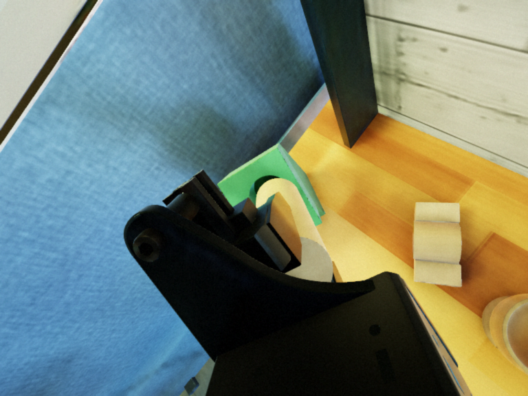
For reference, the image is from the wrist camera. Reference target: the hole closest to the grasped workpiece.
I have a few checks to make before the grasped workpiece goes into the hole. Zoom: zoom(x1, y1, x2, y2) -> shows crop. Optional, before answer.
zoom(210, 150, 330, 270)
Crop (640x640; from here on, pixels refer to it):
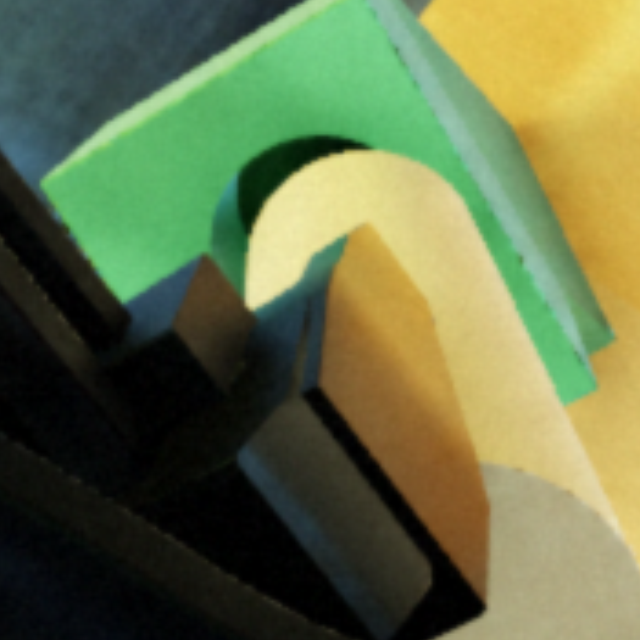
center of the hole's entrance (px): (322, 246)
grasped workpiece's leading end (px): (364, 264)
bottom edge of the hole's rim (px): (321, 354)
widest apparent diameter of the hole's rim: 226 px
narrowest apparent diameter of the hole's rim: 217 px
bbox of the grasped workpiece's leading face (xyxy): [248, 151, 480, 372]
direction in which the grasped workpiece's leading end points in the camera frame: [-0.01, -0.29, 0.96]
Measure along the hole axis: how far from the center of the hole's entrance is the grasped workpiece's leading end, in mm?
Hard to tell from nearly end-on: roughly 7 to 28 mm. A look from the side would settle it.
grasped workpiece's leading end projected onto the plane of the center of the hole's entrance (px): (366, 240)
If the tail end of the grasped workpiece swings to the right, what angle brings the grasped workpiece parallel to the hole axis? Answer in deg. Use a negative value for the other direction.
-5
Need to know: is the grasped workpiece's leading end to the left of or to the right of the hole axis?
right
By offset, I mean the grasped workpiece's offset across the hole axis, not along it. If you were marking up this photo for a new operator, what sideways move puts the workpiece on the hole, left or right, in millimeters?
Left, 5.9 mm
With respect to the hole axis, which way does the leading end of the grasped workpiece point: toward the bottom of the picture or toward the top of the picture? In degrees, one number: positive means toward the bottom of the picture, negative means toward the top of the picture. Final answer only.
-2
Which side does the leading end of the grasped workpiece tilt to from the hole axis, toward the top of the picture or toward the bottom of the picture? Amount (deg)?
up, 2°
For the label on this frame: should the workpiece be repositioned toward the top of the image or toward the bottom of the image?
Bottom
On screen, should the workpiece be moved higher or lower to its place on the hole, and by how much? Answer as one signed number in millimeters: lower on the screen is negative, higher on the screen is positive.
-0.9 mm
